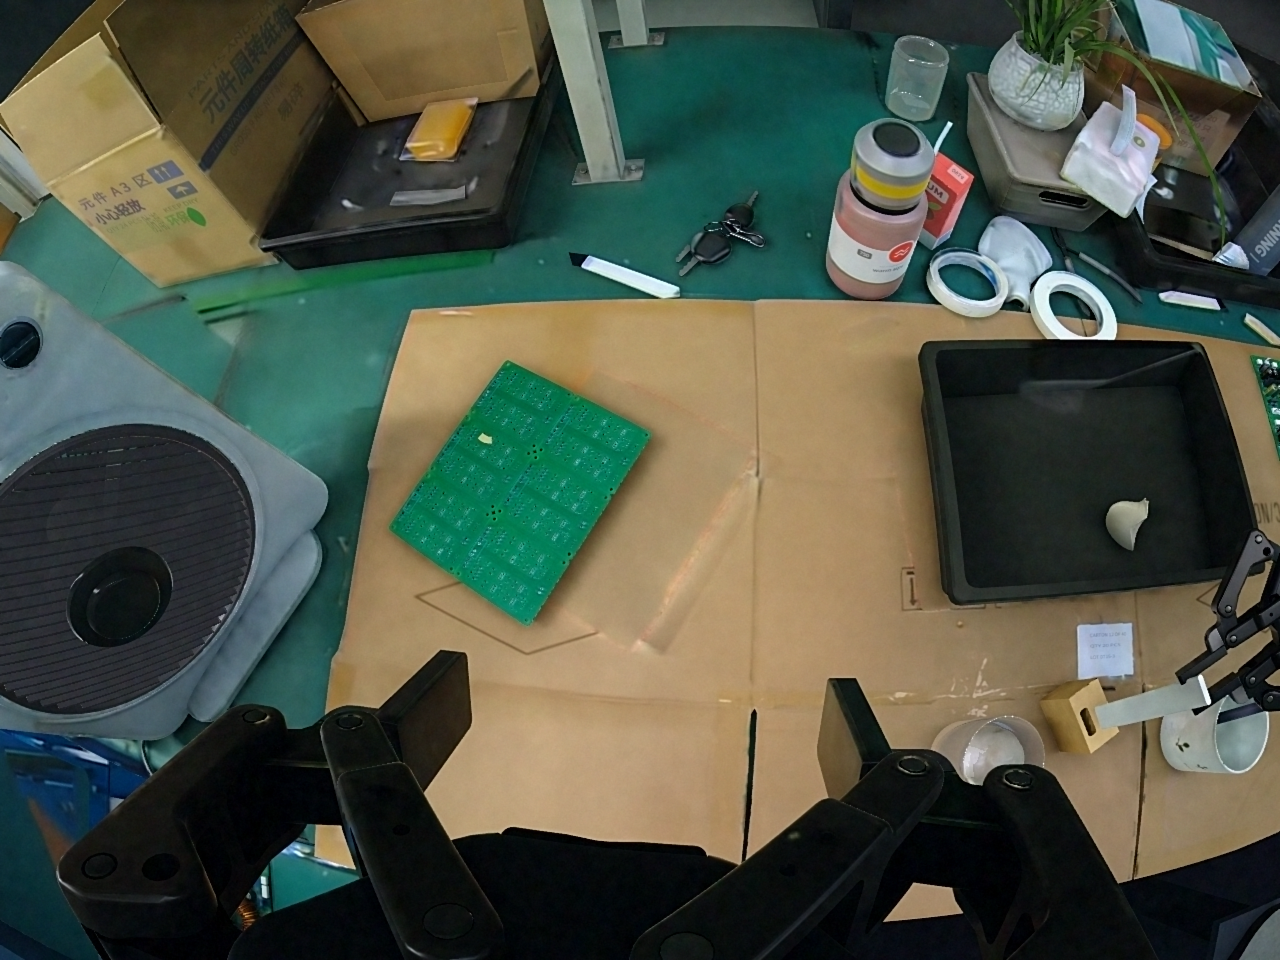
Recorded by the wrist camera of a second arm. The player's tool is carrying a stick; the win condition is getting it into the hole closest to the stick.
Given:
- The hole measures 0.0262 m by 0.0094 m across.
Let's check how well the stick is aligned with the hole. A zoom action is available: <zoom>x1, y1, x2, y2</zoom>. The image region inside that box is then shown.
<zoom>1040, 670, 1160, 790</zoom>
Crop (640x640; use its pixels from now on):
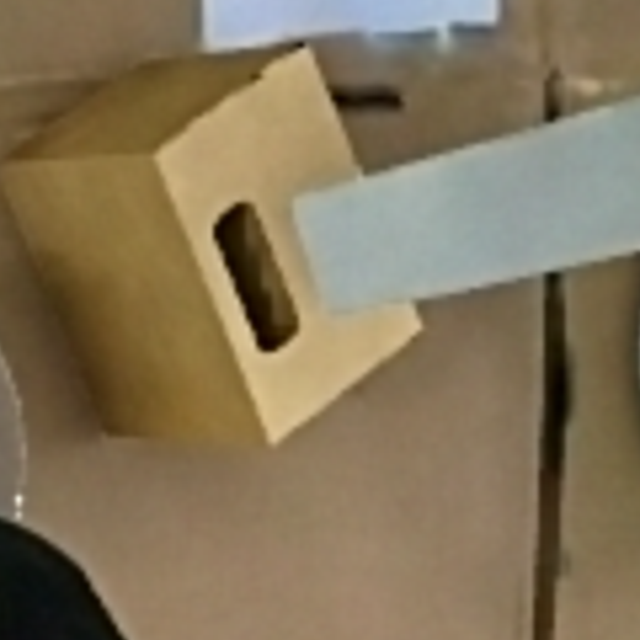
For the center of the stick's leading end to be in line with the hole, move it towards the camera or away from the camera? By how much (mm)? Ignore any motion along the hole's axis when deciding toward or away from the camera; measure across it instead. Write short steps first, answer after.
Leading end at (316, 256), hole at (256, 277)
Gap along the axis ≈ 21.4 mm
Pushed straight in, it lands at (246, 258)
Its miss has a component of 11.5 px towards the camera
Scale that way ≈ 4.9 px/mm
Offset = 11.5 / 4.9 = 2.3 mm
Answer: away, 2.3 mm
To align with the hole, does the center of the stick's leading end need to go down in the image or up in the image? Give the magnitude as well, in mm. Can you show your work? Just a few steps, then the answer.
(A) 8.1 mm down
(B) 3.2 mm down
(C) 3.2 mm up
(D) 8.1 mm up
Leading end at (316, 256), hole at (256, 277)
Gap along the axis ≈ 21.4 mm
Pushed straight in, it lands at (246, 258)
Its miss has a component of 19.8 px up in the image
Scale that way ≈ 6.23 px/mm
Offset = 19.8 / 6.23 = 3.2 mm
Answer: B
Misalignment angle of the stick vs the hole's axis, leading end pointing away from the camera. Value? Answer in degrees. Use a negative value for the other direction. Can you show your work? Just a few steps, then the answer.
Leading end at (316, 256)
50 mm back along its center line: (474, 214)
If it were straight, that would be at (499, 248)
The difference has a component of 24.5 px towards the camera
At about 5.2 px/mm, that's 24.5 / 5.2 = 4.7 mm
Its tail end leans asin(4.7 / 50) = 5° that way, so its leading end points away from the camera
Answer: 5
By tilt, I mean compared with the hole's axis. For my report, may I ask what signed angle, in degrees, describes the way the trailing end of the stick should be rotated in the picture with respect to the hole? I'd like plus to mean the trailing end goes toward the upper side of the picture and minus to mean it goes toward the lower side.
-6°
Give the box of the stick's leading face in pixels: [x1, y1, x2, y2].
[289, 191, 344, 320]
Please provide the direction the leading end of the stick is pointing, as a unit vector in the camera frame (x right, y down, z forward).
[0.19, 0.44, 0.88]
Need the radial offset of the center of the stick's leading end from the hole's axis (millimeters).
3.9 mm
